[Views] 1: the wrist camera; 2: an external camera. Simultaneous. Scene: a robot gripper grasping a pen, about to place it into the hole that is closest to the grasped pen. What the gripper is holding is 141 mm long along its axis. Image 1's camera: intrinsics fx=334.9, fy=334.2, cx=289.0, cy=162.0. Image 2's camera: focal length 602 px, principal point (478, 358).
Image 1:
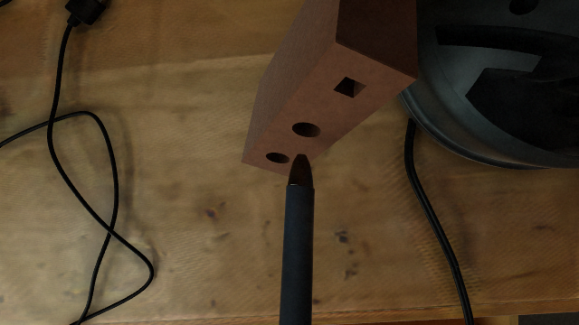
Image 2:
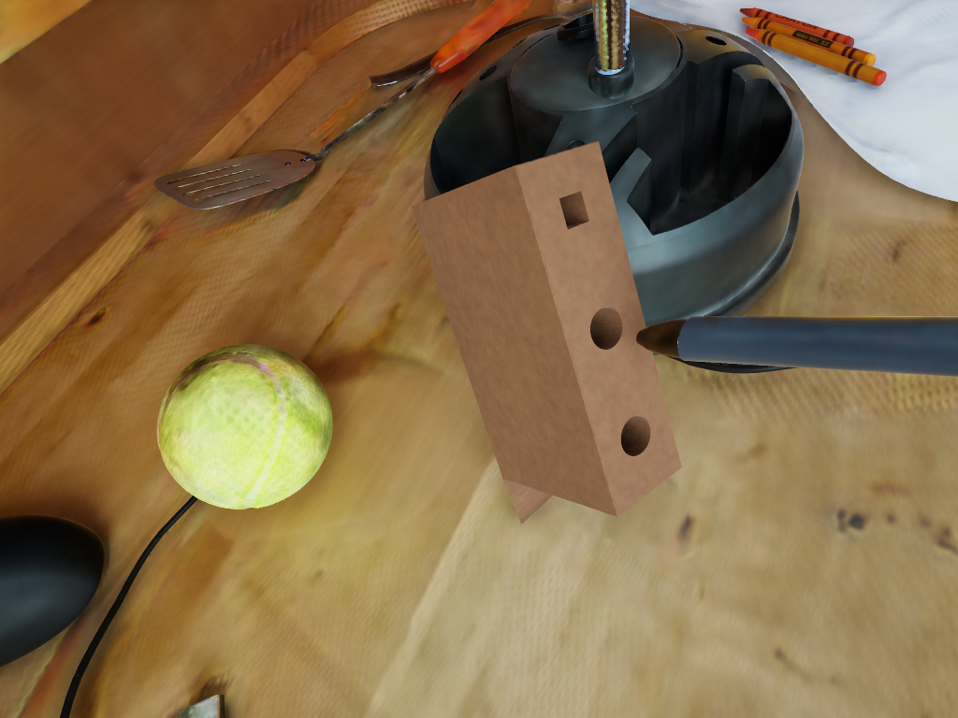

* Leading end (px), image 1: (301, 154)
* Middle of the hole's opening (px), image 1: (306, 130)
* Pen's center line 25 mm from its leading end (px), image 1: (298, 223)
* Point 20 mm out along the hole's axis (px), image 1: (299, 180)
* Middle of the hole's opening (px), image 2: (606, 328)
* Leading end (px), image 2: (639, 337)
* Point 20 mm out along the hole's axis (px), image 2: (675, 327)
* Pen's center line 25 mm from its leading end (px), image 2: (749, 340)
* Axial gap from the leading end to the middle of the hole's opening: 0.0089 m
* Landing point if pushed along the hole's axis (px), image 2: (610, 337)
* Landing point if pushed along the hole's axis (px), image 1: (304, 133)
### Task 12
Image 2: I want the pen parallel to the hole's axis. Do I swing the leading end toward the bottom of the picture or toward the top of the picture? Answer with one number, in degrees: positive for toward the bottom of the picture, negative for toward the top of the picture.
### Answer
1.5
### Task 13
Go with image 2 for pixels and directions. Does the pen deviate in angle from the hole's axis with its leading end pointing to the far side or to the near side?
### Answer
Near side
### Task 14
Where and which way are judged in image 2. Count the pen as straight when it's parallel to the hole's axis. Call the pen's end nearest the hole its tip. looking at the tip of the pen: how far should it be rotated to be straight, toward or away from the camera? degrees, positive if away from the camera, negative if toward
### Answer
+9.1°
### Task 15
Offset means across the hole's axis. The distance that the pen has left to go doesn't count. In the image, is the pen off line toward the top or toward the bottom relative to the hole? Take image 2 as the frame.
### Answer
Toward the bottom
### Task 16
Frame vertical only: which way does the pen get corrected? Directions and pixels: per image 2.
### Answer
Toward the top
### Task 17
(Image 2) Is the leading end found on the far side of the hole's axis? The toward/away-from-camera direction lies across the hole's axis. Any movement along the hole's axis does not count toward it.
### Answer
Yes
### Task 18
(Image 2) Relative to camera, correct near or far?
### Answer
Near
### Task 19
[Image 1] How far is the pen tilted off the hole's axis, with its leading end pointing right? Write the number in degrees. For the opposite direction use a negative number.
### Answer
-5.7
